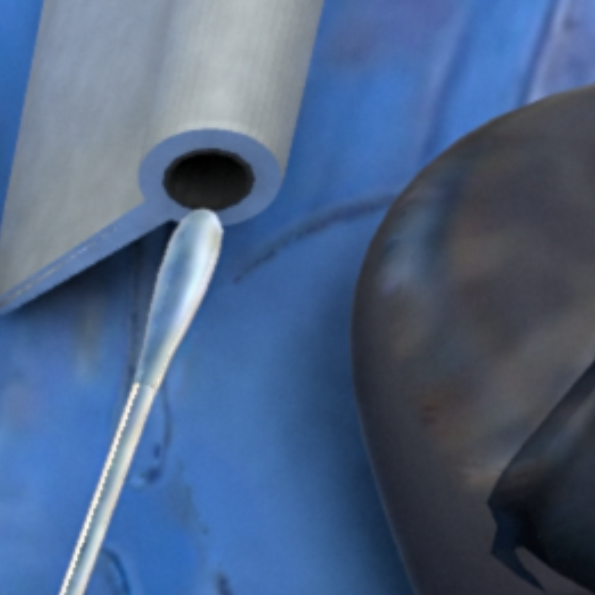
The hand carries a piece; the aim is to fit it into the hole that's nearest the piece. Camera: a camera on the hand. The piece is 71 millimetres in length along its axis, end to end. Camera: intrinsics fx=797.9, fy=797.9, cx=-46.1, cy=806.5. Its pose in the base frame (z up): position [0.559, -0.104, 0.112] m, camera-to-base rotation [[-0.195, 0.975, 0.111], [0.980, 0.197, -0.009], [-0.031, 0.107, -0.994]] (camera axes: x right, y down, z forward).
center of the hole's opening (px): (207, 181)
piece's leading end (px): (206, 215)
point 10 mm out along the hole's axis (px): (183, 295)
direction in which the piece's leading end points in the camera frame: [0.32, -0.94, -0.13]
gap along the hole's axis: 6 mm
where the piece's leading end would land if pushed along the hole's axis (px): (221, 143)
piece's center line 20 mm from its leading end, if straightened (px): (154, 451)

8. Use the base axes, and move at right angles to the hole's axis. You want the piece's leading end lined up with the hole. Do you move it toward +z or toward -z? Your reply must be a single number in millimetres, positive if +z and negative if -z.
-5

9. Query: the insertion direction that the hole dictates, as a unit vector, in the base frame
[-1.00, 0.00, 0.00]

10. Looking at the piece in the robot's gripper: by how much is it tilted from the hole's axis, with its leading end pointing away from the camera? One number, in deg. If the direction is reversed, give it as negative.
0

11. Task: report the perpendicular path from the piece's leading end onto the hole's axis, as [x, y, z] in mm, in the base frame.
[0.0, 0.2, -4.9]

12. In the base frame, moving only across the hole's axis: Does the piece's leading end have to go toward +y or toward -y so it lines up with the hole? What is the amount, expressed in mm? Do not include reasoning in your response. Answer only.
0 mm

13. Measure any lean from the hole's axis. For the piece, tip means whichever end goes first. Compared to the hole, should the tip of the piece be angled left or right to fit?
Left.

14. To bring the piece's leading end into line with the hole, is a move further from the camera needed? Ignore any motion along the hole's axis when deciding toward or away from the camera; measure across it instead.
yes

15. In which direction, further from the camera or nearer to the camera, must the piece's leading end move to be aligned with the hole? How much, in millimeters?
5 mm further
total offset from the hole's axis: 5 mm
